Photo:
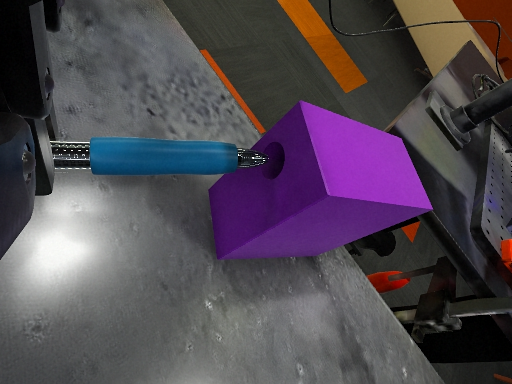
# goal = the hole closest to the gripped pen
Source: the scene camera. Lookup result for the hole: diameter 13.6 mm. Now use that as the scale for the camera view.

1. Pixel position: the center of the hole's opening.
[272, 160]

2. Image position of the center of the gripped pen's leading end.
[267, 158]

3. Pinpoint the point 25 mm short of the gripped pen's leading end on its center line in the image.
[195, 157]

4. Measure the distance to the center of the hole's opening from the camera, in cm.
10.7 cm

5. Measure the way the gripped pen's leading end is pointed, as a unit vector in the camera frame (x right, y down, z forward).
[0.93, -0.03, 0.37]

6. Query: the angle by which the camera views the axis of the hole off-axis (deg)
53 degrees

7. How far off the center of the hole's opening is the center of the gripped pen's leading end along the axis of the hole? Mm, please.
2.1 mm

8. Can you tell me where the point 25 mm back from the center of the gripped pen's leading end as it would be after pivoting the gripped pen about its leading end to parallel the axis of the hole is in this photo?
[201, 145]

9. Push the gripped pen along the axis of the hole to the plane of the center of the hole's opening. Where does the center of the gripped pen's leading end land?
[271, 159]

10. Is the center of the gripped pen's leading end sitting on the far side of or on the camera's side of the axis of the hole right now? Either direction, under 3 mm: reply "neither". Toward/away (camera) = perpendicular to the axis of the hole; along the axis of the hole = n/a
neither

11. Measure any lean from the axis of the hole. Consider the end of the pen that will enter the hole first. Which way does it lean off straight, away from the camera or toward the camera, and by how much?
Toward the camera, 12°

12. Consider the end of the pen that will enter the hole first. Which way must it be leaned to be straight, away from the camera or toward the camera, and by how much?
Away from the camera, 12°

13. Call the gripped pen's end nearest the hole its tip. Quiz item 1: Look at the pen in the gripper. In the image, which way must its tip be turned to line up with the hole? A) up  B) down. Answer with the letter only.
B

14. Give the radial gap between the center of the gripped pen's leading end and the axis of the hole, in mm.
0.4 mm
